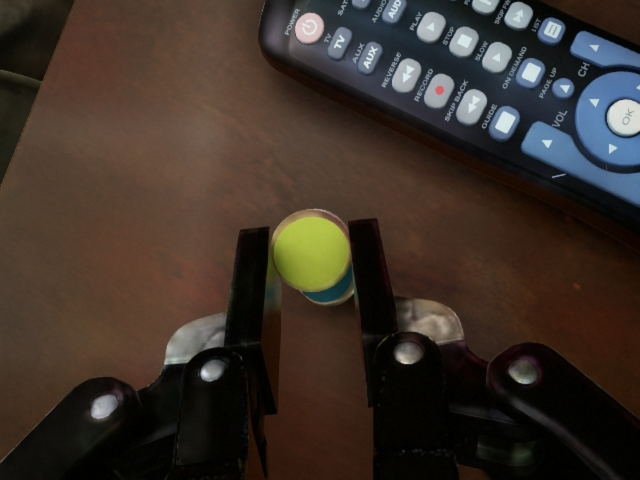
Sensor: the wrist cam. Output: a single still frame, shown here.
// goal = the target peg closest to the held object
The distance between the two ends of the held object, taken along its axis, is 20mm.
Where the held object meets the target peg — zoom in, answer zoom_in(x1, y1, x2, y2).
zoom_in(220, 190, 400, 370)
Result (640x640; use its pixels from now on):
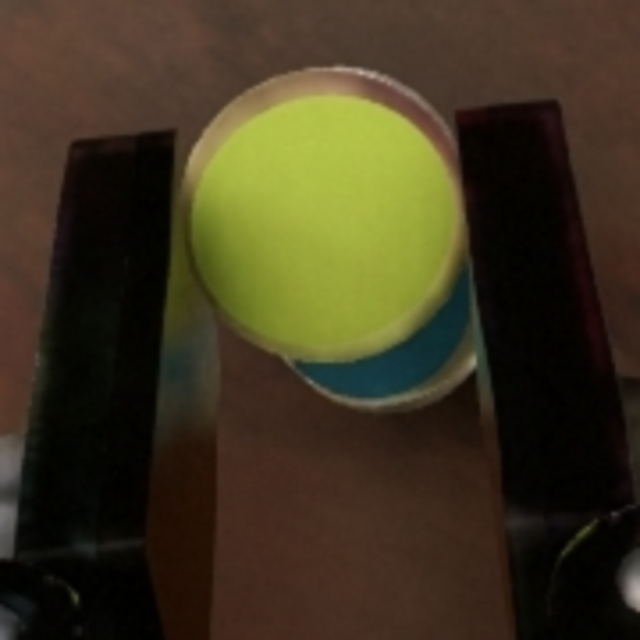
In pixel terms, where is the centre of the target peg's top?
(377, 280)
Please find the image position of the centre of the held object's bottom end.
(337, 198)
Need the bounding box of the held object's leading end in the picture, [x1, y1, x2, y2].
[208, 67, 467, 327]
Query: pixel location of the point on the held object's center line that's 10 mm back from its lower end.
(331, 207)
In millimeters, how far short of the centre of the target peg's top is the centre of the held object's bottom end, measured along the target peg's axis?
Unclear from nearly end-on: about 3 to 22 mm. A look from the side would settle it.
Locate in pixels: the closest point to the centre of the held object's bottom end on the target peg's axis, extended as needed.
(371, 264)
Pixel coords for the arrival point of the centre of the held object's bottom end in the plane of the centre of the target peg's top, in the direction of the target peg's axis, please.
(345, 217)
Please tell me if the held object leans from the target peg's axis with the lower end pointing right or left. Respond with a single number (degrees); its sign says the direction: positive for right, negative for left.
-0.4
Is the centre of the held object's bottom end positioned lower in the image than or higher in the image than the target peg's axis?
higher
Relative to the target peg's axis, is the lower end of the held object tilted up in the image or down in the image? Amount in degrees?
11.4 deg up
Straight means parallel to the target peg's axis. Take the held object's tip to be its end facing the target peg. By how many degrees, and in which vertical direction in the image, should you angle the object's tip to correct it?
11.4° down
